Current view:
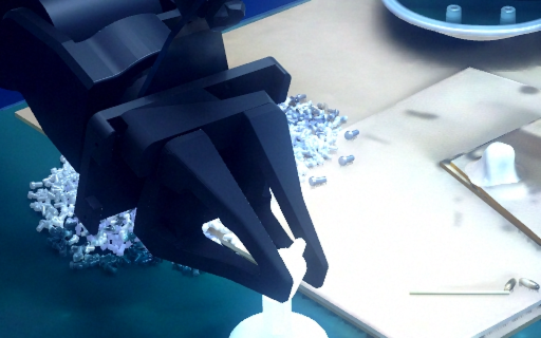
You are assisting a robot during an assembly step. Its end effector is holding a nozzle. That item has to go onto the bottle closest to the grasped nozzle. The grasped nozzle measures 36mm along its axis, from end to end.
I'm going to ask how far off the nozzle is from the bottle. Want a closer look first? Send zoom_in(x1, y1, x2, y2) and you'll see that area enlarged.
zoom_in(190, 160, 350, 320)
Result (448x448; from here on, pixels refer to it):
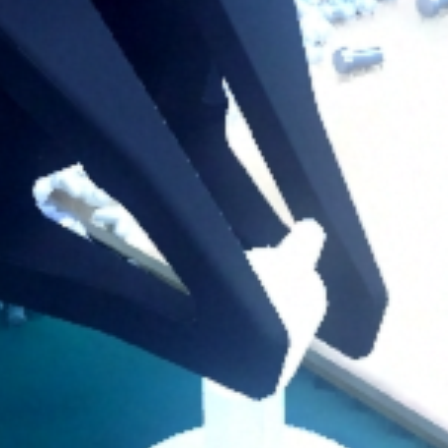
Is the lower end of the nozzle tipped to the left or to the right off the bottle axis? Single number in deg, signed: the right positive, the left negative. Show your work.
Lower end at (242, 352)
30 mm back along its center line: (305, 252)
If it were straight, that would be at (239, 189)
The difference has a component of 63.9 px to the right
At about 6.58 px/mm, that's 63.9 / 6.58 = 9.7 mm
Its top leans asin(9.7 / 30) = 19° that way, so its lower end points to the left
Final answer: -19
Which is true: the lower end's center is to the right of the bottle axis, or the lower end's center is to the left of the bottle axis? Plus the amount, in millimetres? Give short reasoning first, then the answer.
Lower end at (242, 352), bottle at (243, 376)
Gap along the axis ≈ 4.5 mm
Pushed straight on, it lands at (243, 376)
Its miss has a component of 0.1 px to the left
Scale that way ≈ 6.39 px/mm
Offset = 0.1 / 6.39 = 0.0 mm
Final answer: 0.0 mm
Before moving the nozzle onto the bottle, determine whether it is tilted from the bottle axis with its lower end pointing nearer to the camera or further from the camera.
Further
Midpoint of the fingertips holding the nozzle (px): (325, 350)
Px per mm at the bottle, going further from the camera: 3.5
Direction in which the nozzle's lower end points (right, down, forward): [-0.31, 0.56, 0.76]
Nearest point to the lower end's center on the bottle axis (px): (242, 352)
